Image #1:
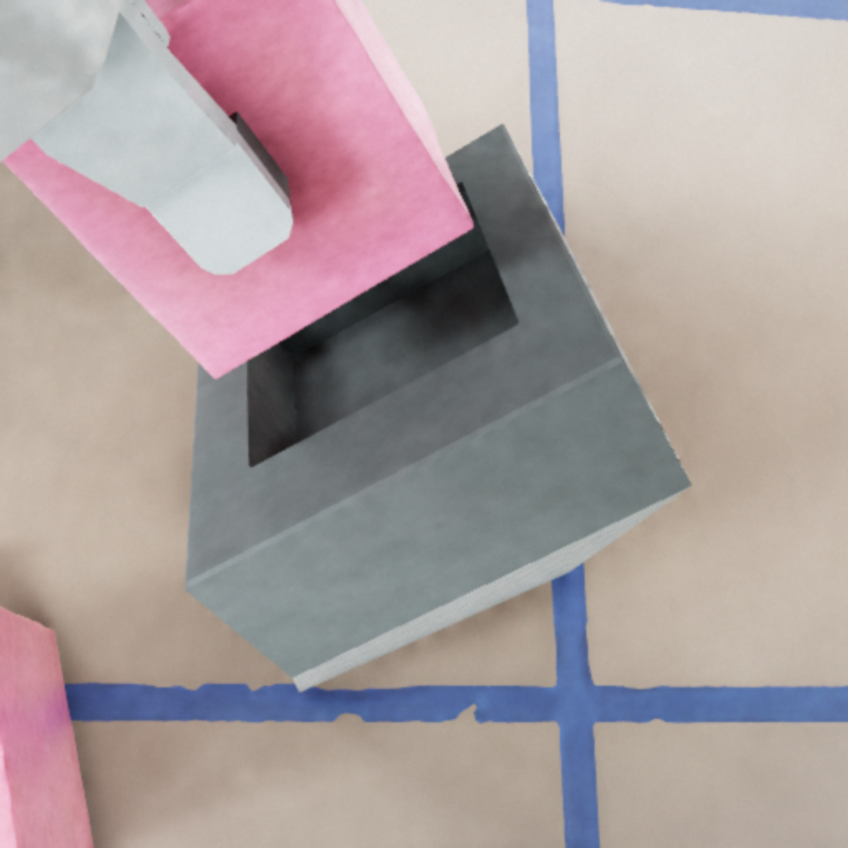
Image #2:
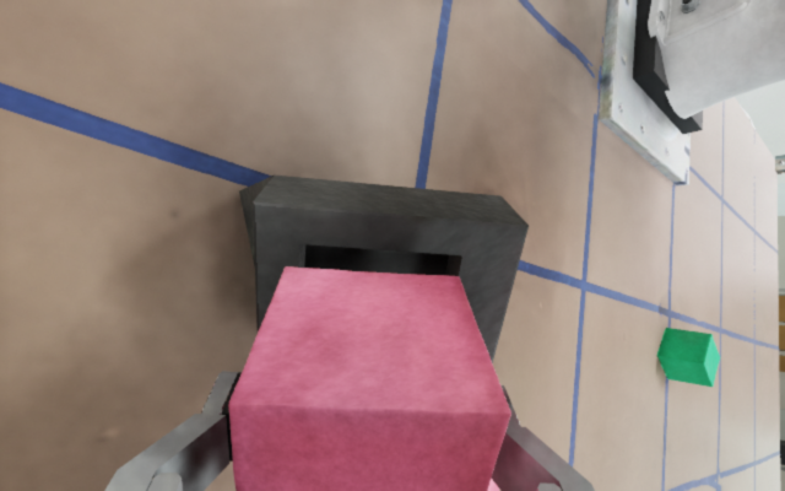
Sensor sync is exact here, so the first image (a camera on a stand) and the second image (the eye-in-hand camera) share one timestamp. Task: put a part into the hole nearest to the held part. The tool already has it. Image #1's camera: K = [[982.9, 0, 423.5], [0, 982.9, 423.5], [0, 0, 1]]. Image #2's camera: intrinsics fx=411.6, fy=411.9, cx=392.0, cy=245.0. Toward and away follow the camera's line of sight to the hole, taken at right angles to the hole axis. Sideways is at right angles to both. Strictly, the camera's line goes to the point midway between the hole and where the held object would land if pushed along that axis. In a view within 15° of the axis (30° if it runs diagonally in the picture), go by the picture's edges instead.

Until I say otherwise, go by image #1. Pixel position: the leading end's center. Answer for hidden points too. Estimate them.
[329, 233]
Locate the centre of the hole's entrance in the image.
[363, 313]
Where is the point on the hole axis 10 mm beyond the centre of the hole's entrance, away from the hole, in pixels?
[339, 280]
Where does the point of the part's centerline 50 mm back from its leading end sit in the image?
[173, 30]
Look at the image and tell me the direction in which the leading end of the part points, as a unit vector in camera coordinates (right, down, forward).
[0.50, 0.61, 0.61]
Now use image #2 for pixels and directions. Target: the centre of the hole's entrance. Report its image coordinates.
[373, 318]
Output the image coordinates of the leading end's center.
[365, 341]
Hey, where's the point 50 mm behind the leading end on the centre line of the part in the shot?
[365, 469]
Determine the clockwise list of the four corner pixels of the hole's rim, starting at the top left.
[296, 242], [462, 255], [437, 382], [294, 375]
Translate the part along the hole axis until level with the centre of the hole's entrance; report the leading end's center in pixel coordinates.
[366, 311]
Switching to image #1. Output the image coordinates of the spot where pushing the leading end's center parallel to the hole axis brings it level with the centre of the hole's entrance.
[376, 297]
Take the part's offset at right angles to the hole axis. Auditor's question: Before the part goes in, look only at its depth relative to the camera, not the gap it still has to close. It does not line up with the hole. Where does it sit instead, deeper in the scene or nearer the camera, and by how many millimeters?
Deeper in the scene, 2 mm
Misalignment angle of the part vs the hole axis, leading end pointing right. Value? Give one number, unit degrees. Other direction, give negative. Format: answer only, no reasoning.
1
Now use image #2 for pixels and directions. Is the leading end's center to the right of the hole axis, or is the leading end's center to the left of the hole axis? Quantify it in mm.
Left, 3 mm
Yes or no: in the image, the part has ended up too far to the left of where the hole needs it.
Yes
